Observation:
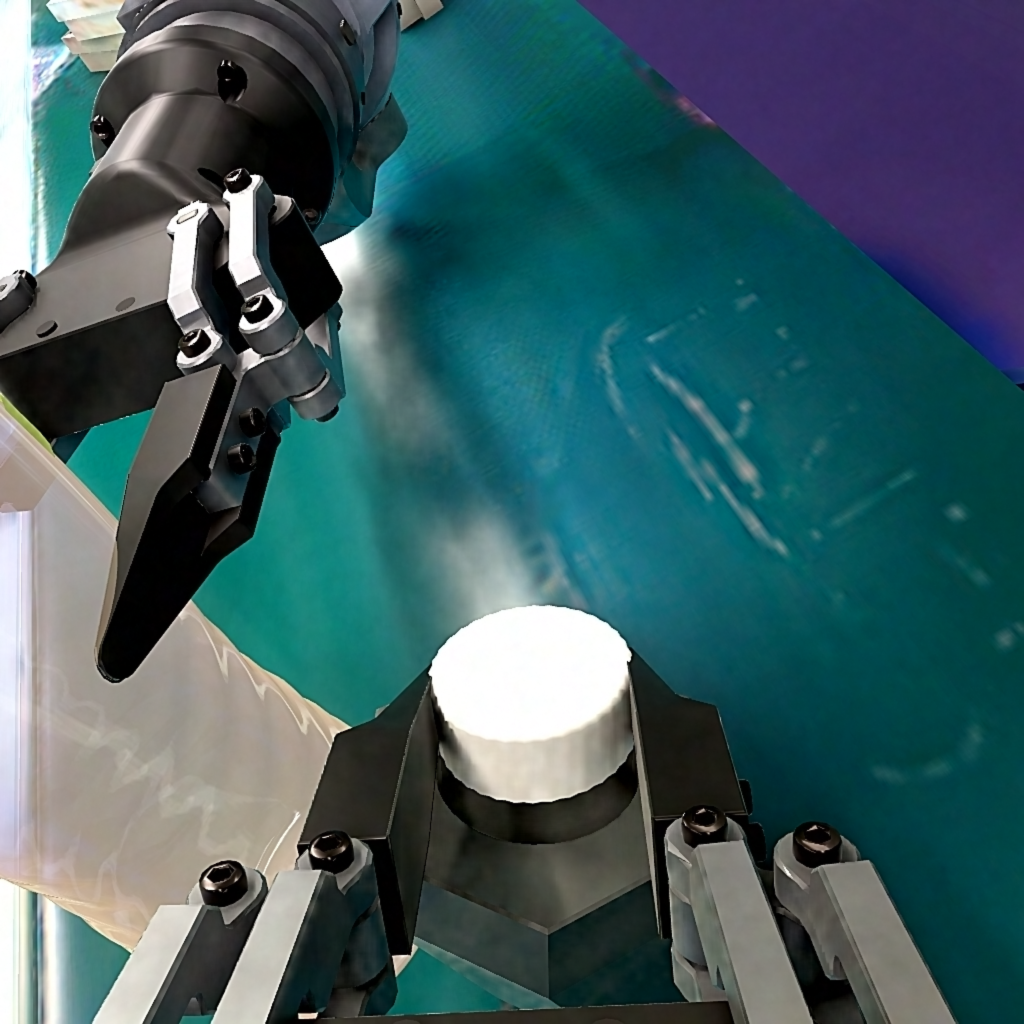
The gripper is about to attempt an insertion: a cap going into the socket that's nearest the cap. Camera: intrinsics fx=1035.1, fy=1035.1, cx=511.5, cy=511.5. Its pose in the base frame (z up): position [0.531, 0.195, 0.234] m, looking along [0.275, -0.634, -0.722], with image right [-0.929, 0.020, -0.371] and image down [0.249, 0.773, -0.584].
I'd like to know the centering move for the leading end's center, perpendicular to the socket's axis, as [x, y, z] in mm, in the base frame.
[0.3, -1.8, -0.6]
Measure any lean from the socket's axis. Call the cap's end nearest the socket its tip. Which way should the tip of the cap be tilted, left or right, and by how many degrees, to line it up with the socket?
Left, 5 degrees
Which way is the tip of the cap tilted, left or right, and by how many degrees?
Right, 5 degrees
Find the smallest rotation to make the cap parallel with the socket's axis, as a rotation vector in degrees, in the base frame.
[2, -4, -1]
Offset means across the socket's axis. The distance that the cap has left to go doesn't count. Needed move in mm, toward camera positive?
-1.9 mm
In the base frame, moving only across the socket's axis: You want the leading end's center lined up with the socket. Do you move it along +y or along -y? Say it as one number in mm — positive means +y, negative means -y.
-1.8
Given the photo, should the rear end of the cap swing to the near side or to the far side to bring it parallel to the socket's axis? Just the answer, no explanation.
Far side
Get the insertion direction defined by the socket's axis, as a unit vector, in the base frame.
[0.33, 0.36, -0.87]
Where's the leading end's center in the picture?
[537, 728]
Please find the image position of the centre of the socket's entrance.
[537, 765]
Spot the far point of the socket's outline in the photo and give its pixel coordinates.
[536, 699]
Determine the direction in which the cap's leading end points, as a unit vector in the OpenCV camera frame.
[0.11, 0.85, 0.51]
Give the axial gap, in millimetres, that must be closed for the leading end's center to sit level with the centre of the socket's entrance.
11.0 mm
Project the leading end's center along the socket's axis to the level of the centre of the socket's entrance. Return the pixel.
[538, 772]
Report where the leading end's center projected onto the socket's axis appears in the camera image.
[536, 721]
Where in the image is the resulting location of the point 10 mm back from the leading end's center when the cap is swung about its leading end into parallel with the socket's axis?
[536, 685]
